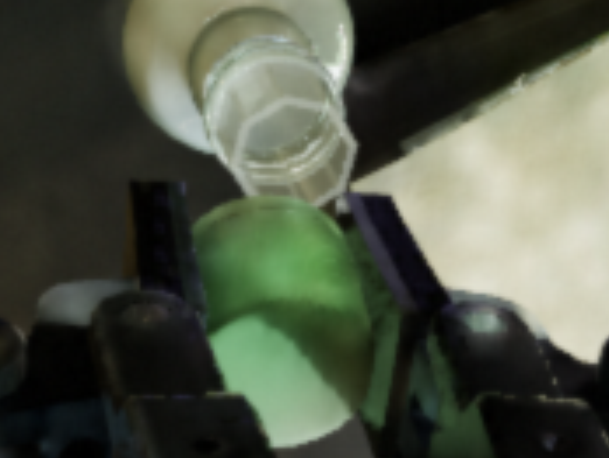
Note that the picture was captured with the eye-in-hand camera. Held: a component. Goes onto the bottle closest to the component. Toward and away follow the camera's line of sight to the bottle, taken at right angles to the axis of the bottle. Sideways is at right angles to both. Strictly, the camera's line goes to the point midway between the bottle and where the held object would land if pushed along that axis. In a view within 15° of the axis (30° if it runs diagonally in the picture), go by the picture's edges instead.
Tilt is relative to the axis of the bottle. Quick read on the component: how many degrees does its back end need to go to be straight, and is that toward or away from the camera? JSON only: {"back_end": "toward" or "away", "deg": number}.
{"back_end": "toward", "deg": 10}
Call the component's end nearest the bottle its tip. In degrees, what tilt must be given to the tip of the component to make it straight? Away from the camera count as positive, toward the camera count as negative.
+10°
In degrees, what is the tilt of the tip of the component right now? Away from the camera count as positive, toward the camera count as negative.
-10°
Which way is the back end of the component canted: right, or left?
It's canted left.
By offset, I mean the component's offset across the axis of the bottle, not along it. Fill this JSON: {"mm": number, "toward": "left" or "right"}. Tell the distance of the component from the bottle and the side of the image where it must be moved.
{"mm": 11, "toward": "right"}
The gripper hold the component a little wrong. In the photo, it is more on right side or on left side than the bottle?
Left side
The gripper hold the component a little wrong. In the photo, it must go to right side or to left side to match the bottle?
Right side
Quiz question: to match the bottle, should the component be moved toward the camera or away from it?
Toward it
